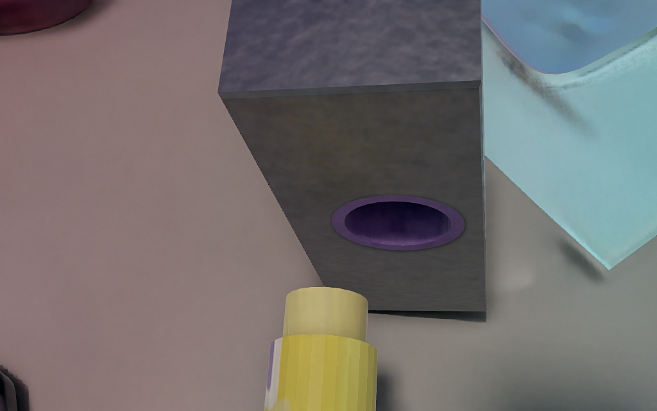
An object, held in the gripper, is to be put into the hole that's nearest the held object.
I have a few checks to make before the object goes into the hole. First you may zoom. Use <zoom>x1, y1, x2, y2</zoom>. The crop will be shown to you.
<zoom>160, 61, 510, 411</zoom>
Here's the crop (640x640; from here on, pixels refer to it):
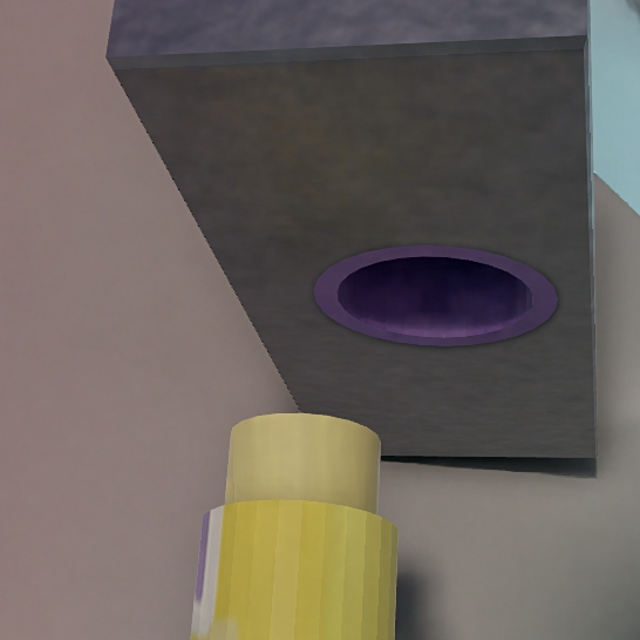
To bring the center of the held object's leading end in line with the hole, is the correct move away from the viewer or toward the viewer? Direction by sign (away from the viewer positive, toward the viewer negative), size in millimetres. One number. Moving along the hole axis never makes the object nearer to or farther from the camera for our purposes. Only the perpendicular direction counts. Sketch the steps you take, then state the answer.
Leading end at (305, 438), hole at (434, 299)
Gap along the axis ≈ 16.2 mm
Pushed straight in, it lands at (315, 301)
Its miss has a component of 9.4 px away from the viewer
Scale that way ≈ 3.65 px/mm
Offset = 9.4 / 3.65 = 2.6 mm
Answer: -2.6
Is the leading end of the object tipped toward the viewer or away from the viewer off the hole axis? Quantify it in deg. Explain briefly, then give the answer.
Leading end at (305, 438)
10 mm back along its center line: (299, 528)
If it were straight, that would be at (298, 528)
The difference has a component of 0.1 px toward the viewer
At about 2.53 px/mm, that's 0.1 / 2.53 = 0.0 mm
Its back end leans asin(0.0 / 10) = 0° that way
Answer: 0°
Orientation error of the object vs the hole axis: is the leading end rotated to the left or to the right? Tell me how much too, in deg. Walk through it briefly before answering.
Leading end at (305, 438)
10 mm back along its center line: (299, 528)
If it were straight, that would be at (298, 528)
The difference has a component of 0.9 px to the right
At about 9.49 px/mm, that's 0.9 / 9.49 = 0.1 mm
Its back end leans asin(0.1 / 10) = 1° that way, so its leading end points to the left
Answer: left, 1°
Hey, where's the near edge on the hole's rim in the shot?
(440, 256)
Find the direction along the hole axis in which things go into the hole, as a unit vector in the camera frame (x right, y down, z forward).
[0.07, -0.90, 0.43]
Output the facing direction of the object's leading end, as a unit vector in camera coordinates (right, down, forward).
[0.06, -0.90, 0.43]
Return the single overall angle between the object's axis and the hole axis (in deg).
1°
